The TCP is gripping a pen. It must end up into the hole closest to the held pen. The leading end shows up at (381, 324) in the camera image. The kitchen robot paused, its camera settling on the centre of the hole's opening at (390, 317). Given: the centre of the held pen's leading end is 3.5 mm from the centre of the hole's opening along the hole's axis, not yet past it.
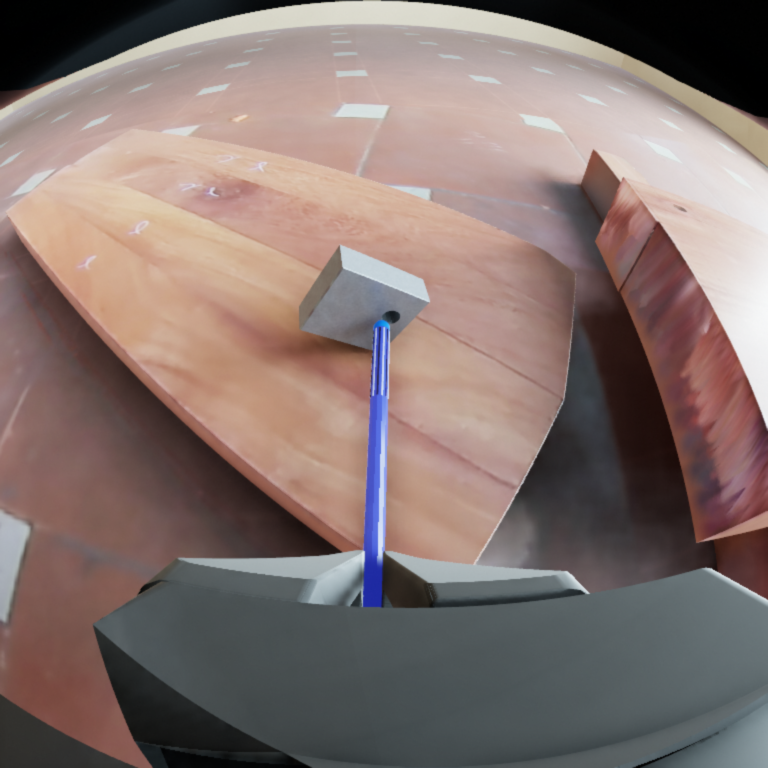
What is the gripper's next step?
Swing the pen's tail end 9.6° right and 2.8° to the far side, pivoting on its leading end. Shift the pen 4.3 mm right and 0.9 mm to the far side. Then slide it straight in.
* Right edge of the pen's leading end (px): (389, 323)
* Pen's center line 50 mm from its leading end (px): (377, 431)
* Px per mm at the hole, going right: 2.4
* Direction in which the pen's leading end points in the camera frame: [0.02, -0.82, 0.57]
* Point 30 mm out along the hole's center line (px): (403, 375)
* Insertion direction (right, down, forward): [-0.15, -0.83, 0.54]
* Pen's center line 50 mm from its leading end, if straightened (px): (402, 431)
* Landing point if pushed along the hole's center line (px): (380, 318)
